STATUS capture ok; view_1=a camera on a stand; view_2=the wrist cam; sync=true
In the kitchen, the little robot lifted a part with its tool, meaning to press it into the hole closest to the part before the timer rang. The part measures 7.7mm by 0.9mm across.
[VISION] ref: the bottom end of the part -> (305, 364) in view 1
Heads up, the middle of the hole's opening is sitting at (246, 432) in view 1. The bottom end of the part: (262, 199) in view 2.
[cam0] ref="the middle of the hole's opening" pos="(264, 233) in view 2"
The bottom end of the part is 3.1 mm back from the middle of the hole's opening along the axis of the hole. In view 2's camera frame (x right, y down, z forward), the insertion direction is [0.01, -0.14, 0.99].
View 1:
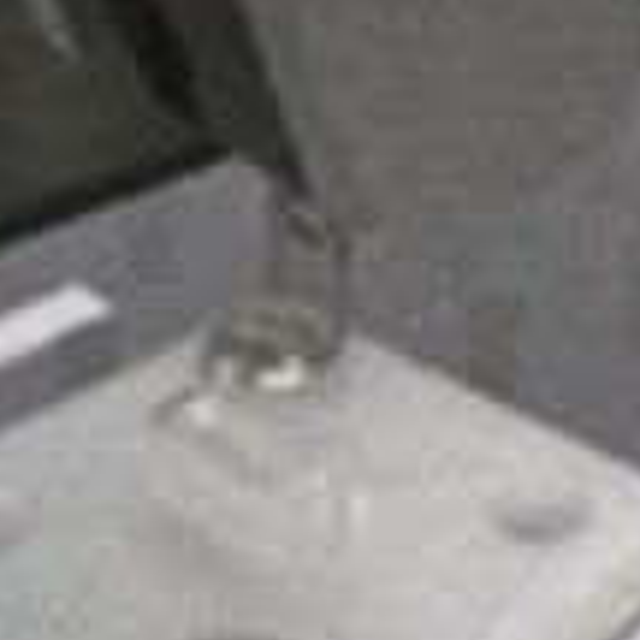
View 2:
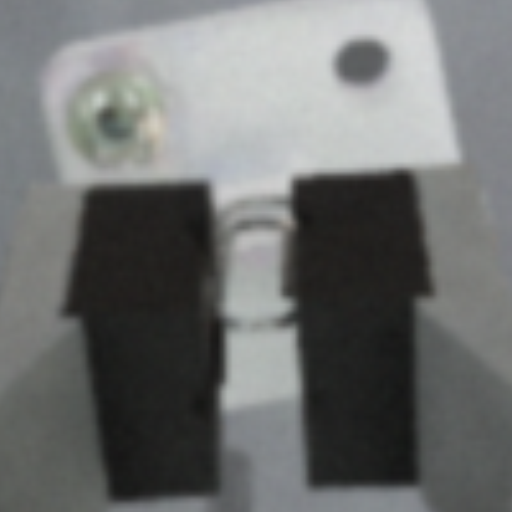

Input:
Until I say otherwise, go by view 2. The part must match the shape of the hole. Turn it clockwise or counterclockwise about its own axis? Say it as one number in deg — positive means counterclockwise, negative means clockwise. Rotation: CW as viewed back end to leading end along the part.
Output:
+9

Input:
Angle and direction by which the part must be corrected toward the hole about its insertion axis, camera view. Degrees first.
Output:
9° counterclockwise

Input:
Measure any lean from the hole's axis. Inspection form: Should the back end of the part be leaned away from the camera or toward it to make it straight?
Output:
The back end should be leaned 5° away from the camera.

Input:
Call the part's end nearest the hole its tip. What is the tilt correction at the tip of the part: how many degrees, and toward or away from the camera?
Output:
5° toward the camera

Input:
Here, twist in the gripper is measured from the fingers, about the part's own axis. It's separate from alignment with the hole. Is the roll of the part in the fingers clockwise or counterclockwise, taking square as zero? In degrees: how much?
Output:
1° clockwise

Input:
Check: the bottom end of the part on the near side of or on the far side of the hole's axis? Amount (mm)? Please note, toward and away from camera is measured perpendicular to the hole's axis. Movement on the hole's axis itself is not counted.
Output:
4.5 mm to the near side

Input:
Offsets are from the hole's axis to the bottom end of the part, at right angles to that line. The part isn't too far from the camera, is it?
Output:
No, it isn't.
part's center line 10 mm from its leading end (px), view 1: (309, 209)
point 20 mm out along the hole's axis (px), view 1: (223, 116)
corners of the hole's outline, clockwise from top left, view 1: (181, 408), (209, 393), (315, 456), (287, 473)
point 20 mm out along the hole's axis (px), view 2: (261, 321)
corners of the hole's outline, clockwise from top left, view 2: (213, 232), (311, 212), (316, 234), (218, 254)
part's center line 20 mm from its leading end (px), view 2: (255, 264)
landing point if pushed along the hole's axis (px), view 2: (263, 188)
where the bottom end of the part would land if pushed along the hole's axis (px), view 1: (308, 407)
